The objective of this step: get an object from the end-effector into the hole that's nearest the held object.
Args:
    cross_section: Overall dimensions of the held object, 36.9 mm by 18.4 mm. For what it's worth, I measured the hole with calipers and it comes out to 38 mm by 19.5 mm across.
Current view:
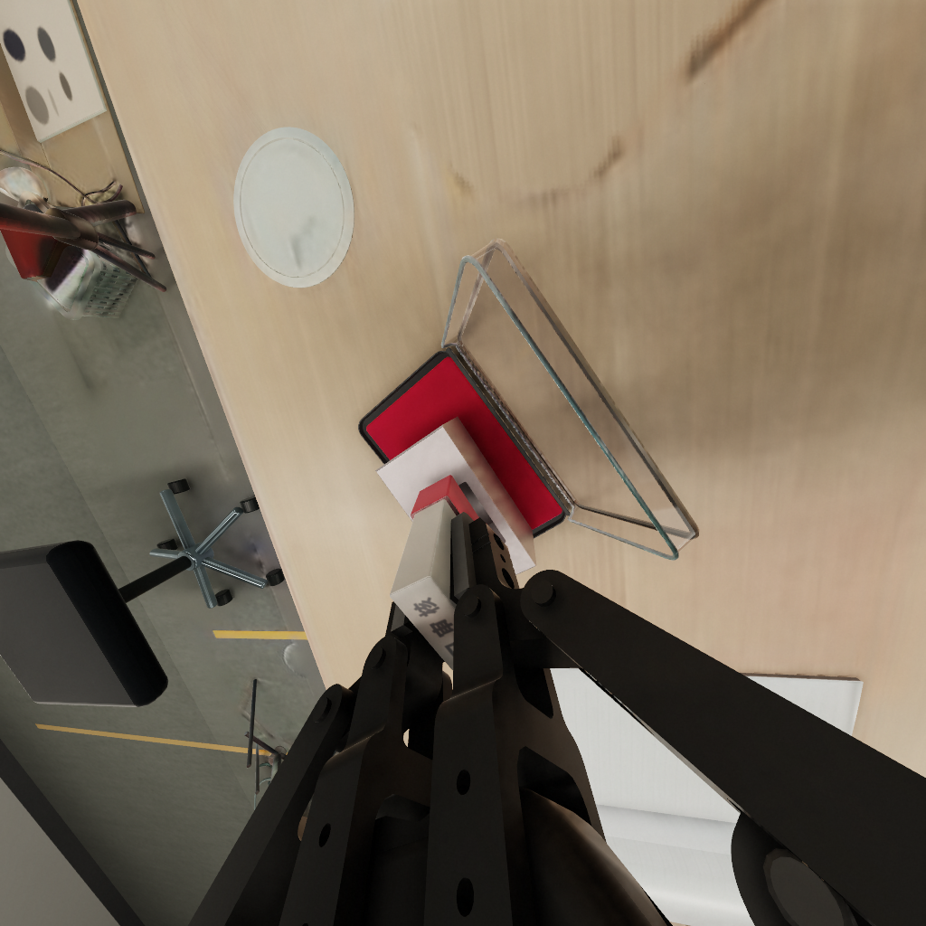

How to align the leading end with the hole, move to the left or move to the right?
Right

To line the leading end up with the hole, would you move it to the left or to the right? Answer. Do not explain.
Right

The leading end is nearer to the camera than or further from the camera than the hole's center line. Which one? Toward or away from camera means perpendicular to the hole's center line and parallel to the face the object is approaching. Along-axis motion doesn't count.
Nearer

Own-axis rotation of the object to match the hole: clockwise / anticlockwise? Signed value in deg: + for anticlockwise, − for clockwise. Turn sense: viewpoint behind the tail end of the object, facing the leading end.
4

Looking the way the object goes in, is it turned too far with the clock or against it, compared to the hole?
With it

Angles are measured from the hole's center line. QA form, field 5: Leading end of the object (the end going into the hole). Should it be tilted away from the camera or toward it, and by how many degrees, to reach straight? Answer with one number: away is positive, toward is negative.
2°

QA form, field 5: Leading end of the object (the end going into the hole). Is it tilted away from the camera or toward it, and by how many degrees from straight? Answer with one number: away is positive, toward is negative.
-2°

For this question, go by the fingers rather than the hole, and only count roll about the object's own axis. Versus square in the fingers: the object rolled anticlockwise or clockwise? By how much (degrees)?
Clockwise, 7°
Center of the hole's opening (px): [470, 520]
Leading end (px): [454, 512]
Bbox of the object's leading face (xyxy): [418, 473, 489, 547]
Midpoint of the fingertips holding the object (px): [451, 555]
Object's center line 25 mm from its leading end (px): [451, 543]
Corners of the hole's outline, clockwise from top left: [434, 499], [465, 481], [506, 542], [475, 557]
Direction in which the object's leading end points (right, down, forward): [0.03, -0.34, 0.94]
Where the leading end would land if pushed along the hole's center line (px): [456, 508]
